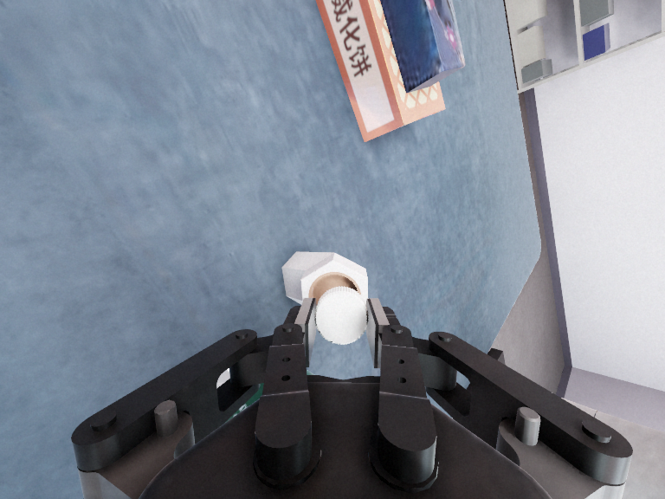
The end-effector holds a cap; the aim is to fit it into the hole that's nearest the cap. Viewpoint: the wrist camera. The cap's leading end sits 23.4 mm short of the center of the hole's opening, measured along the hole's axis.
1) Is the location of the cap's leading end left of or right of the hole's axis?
Right
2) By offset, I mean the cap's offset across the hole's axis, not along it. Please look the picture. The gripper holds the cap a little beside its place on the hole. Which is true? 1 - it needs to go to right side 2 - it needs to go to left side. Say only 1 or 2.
2
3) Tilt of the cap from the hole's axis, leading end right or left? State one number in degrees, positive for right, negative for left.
0
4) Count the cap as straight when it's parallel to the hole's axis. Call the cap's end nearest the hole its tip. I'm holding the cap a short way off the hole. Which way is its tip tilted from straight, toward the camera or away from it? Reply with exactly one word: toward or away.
away
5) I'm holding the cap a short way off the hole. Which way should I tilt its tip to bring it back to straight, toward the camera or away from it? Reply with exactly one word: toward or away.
toward
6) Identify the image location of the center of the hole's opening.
(334, 297)
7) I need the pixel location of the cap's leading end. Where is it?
(341, 311)
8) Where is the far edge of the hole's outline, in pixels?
(332, 318)
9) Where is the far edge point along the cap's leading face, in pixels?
(339, 336)
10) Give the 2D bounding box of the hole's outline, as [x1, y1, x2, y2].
[311, 274, 358, 318]
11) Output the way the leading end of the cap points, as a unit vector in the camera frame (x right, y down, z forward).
[0.04, -0.04, 1.00]
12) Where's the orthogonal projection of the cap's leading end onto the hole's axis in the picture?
(332, 312)
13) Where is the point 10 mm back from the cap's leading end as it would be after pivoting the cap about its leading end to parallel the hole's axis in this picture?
(341, 319)
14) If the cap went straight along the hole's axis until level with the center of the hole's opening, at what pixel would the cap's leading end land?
(342, 296)
